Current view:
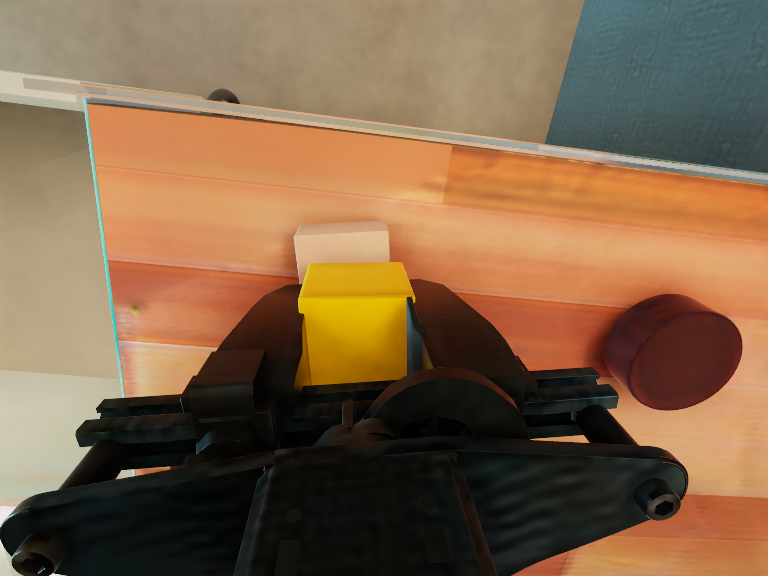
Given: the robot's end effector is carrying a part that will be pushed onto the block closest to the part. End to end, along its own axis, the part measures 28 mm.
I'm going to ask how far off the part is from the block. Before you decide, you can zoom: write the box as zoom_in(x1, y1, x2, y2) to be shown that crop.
zoom_in(250, 190, 470, 410)
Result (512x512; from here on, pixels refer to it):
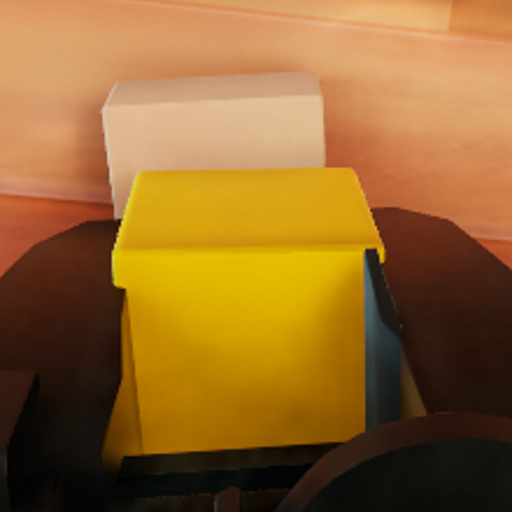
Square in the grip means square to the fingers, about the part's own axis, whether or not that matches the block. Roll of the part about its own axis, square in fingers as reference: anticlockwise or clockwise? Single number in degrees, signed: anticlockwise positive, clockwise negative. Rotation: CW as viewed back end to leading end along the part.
-2
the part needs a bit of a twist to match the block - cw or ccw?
ccw
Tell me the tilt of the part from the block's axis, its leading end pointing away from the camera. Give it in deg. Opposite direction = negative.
1
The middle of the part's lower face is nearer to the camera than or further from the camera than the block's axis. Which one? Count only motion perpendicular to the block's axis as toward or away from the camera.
Further
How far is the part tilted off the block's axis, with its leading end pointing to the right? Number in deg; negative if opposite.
-1
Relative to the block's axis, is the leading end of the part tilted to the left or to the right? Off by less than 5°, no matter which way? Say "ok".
ok
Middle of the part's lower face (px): (248, 267)
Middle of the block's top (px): (220, 204)
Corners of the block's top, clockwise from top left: (99, 106), (324, 94), (331, 294), (124, 307)
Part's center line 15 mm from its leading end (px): (249, 316)
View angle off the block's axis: 21°
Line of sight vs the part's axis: 23°
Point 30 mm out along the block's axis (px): (211, 307)
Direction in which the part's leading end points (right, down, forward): [-0.07, -0.36, 0.93]
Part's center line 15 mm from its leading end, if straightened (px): (247, 319)
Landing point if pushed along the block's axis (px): (248, 261)
